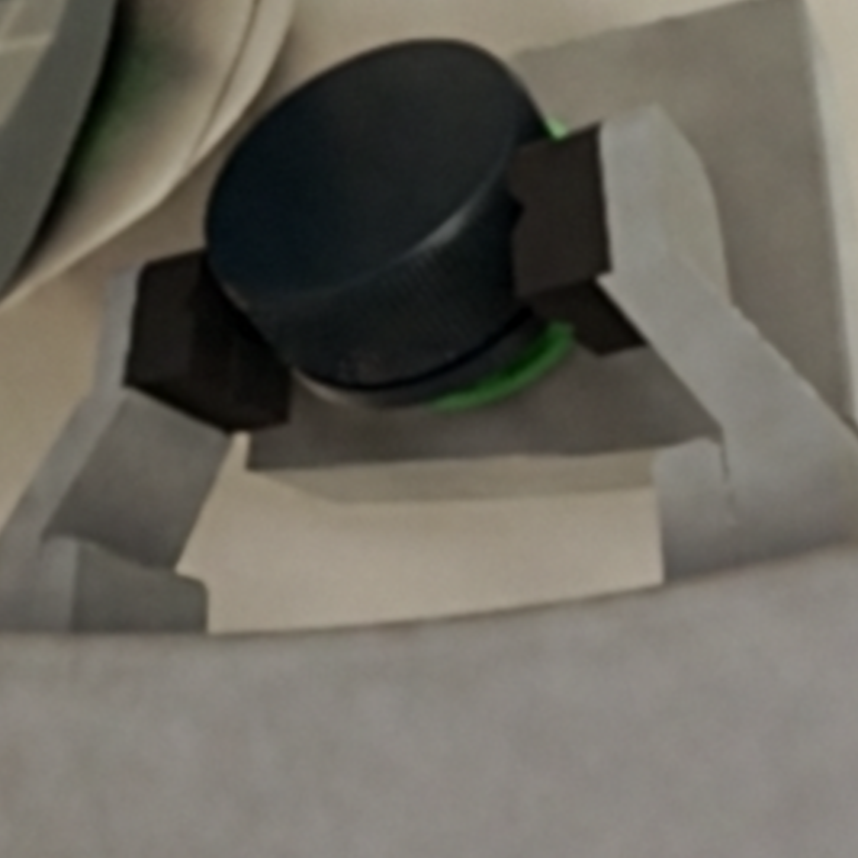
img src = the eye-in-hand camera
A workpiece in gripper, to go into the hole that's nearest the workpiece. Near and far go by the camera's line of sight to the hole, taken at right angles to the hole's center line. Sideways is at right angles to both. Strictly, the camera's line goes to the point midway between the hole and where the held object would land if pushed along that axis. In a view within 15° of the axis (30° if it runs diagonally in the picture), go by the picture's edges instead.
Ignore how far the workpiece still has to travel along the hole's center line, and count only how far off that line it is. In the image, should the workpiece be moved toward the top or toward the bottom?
Top

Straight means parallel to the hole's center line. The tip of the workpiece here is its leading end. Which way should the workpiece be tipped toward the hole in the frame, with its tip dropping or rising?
rising

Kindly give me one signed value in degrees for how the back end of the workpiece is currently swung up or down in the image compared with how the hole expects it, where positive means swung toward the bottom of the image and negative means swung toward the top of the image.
-12°

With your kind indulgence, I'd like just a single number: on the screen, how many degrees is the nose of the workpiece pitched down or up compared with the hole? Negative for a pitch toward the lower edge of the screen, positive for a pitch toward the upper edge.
-12°

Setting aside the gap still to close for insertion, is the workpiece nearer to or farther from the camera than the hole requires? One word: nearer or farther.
nearer

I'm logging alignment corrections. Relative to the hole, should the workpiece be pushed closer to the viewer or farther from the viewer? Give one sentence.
It should be pushed farther from the viewer.

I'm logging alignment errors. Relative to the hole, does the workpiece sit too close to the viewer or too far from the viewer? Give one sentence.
It sits too close to the viewer.

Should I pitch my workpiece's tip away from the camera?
Yes.

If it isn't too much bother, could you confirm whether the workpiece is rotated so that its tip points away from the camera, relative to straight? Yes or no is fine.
No

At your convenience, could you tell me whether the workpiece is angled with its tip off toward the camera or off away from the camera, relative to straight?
Toward
